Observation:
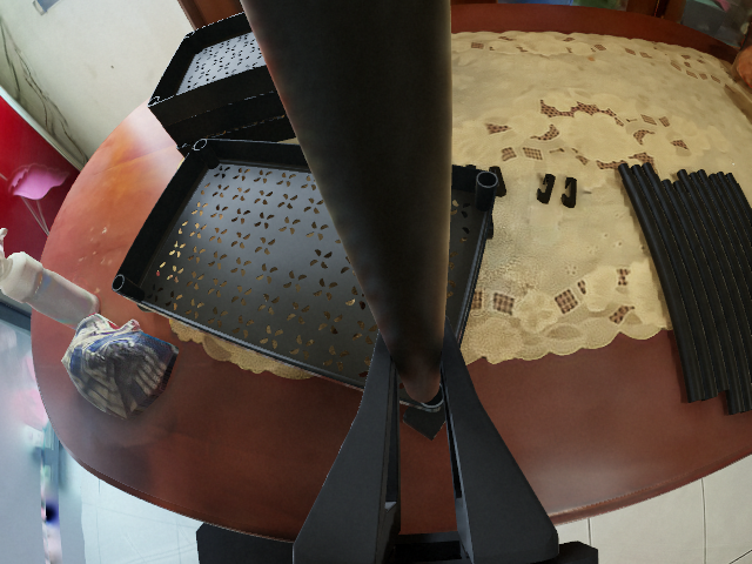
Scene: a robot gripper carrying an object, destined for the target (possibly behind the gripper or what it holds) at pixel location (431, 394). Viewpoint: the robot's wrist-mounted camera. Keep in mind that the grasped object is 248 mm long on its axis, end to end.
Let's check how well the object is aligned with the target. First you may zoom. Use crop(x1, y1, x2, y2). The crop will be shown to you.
crop(370, 330, 490, 450)
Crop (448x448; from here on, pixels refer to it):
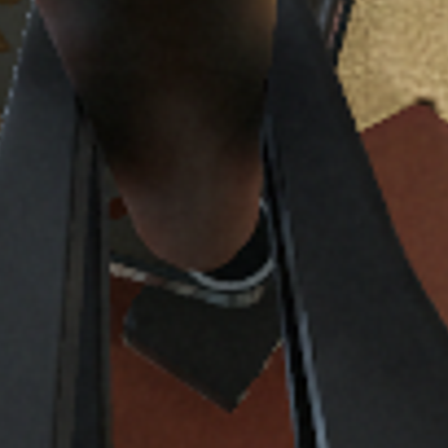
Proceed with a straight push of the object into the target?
Not yet. Move the object 4.1 mm right and 2.1 mm up in the image. Then guide it straight in.
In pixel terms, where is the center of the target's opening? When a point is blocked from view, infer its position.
(230, 238)
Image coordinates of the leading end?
(199, 225)
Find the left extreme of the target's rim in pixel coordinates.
(187, 240)
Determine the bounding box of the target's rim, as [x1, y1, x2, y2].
[187, 197, 272, 280]
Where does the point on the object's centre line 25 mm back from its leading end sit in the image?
(193, 195)
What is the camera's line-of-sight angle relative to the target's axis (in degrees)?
8.1
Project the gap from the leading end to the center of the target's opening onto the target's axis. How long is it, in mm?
Hard to tell when looking along the axis: about 15 to 40 mm. A look from the side would help.
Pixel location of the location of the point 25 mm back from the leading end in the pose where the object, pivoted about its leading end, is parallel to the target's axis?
(191, 196)
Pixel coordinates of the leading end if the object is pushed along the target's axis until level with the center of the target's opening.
(205, 252)
